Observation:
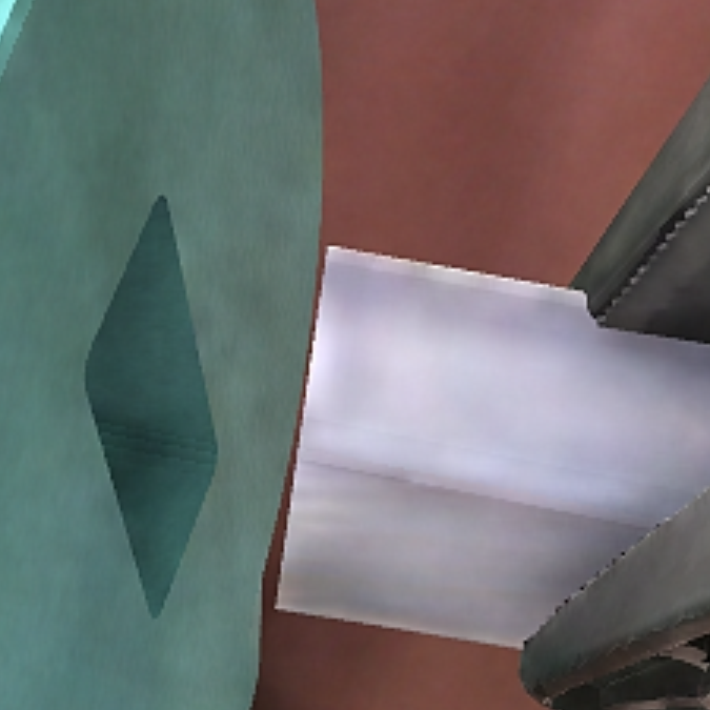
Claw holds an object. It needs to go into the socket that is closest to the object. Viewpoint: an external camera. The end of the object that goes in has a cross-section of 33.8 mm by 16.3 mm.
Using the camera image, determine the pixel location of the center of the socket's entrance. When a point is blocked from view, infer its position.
(158, 420)
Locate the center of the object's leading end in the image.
(299, 442)
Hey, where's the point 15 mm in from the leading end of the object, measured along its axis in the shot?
(508, 470)
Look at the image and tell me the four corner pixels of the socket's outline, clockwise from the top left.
(163, 181), (220, 458), (154, 629), (80, 371)
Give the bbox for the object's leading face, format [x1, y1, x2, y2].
[274, 234, 329, 615]
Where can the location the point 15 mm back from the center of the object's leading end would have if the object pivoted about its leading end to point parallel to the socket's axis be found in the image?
(507, 479)
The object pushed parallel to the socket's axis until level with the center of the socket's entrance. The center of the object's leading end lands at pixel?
(149, 415)
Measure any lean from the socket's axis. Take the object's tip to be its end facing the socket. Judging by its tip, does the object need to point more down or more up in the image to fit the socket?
up
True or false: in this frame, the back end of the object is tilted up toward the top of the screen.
True
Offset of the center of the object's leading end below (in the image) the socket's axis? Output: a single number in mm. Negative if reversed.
0
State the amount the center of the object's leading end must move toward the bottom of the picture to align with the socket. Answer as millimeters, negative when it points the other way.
0
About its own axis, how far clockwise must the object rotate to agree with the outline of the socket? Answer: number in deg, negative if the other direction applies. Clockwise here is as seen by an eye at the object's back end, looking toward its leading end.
+9
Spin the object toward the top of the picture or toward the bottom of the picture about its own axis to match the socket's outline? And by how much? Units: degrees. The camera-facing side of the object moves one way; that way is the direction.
Up, 9 deg
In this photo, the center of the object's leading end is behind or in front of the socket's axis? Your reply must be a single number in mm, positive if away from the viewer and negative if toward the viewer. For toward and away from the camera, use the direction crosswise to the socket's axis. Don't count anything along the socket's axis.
-3
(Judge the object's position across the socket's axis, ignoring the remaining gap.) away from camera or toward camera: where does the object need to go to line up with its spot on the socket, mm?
away from camera, 3 mm
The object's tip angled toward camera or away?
toward
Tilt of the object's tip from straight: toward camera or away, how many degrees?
Toward, 13°
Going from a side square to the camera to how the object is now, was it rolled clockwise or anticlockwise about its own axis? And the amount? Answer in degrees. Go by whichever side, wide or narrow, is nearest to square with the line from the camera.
Clockwise, 25 deg
